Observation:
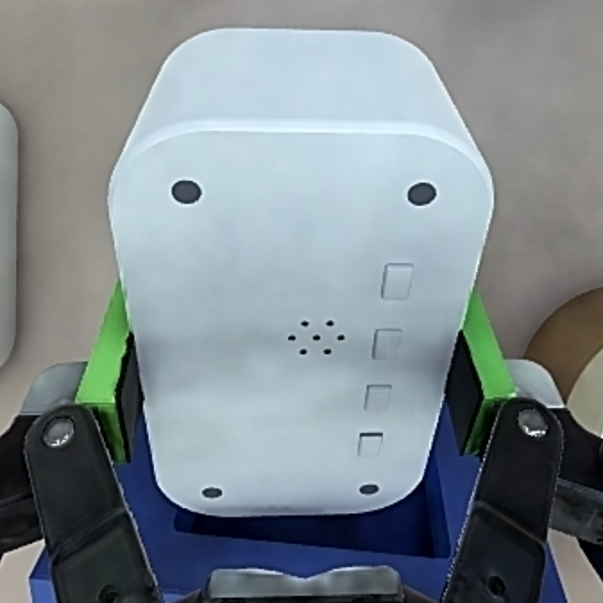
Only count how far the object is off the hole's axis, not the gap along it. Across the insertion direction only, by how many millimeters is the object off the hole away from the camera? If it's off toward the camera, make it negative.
+2 mm

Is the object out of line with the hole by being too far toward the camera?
No

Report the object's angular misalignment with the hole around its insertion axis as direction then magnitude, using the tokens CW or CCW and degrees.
CCW 7

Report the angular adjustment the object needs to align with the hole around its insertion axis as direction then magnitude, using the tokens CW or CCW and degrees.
CW 7

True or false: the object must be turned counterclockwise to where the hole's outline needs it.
False

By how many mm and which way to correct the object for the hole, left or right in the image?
9 mm right

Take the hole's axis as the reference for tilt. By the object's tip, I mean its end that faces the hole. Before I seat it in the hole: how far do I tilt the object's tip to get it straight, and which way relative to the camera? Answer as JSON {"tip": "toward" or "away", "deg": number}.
{"tip": "toward", "deg": 12}

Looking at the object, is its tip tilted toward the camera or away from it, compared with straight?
away

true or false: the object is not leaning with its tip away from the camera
false
